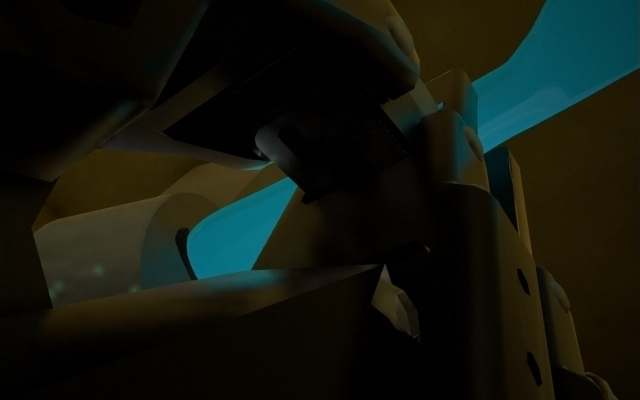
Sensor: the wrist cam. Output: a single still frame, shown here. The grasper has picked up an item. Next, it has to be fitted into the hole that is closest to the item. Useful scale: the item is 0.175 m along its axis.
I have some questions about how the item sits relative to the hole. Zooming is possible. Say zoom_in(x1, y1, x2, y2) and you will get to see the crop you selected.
zoom_in(100, 210, 290, 400)
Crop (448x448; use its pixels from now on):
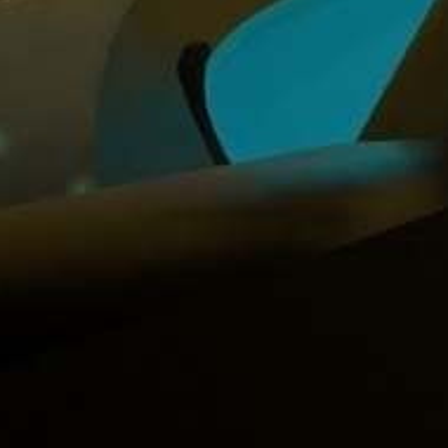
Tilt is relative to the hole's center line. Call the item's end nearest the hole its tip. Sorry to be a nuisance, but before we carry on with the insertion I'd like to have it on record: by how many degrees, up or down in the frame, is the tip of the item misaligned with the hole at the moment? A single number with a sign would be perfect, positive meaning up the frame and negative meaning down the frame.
-18°
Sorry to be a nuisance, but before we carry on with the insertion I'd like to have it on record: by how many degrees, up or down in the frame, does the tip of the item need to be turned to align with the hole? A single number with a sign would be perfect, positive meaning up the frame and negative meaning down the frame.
+18°
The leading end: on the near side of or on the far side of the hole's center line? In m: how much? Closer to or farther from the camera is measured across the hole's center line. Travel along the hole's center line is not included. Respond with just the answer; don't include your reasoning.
0.0018 m to the near side
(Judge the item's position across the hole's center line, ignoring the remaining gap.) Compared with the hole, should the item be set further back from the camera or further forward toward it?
Further back
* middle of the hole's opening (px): x=237, y=153
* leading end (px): x=239, y=156
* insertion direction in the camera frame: [-0.91, 0.17, 0.39]
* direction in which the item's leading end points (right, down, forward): [-0.82, 0.47, 0.34]
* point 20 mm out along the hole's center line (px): x=386, y=131
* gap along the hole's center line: 0.0017 m
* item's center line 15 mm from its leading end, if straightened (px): x=352, y=140
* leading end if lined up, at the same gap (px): x=248, y=151
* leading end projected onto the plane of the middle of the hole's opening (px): x=227, y=158
